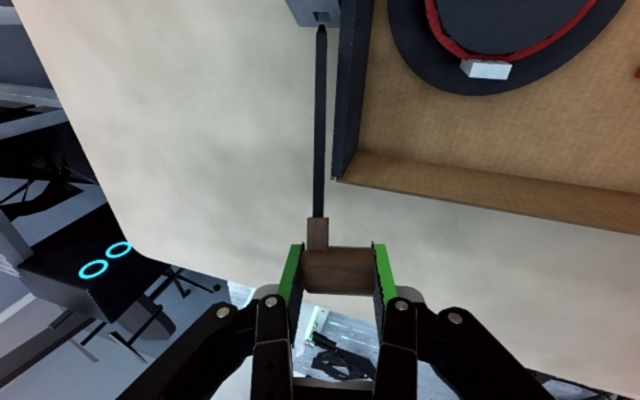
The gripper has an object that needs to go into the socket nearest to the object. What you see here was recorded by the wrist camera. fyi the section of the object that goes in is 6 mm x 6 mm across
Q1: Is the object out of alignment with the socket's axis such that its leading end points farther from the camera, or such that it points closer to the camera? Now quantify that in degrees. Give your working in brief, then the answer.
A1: If it were straight, the object would be seen about 62° from end-on
It's seen about 56° from end-on
Its rear end leans 62 - 56 = 6° closer to the camera, so its leading end points farther from the camera
Answer: 6 degrees farther

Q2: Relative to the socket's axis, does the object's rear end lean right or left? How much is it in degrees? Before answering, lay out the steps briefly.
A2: Leading end at [322, 25]
50 mm back along its center line: [320, 115]
If it were straight, that would be at [306, 116]
The difference has a component of 13.1 px right
At about 1.8 px/mm, that's 13.1 / 1.8 = 7.3 mm
Its rear end leans asin(7.3 / 50) = 8° that way, so its leading end points left
Answer: 8 degrees right

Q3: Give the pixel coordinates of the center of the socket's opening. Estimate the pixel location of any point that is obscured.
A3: [322, 17]

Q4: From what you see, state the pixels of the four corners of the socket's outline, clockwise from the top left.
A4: [312, 11], [328, 11], [331, 22], [316, 21]

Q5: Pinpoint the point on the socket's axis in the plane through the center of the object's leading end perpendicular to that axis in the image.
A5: [320, 27]

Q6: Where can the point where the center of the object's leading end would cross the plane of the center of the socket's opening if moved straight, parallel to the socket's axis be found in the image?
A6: [323, 14]
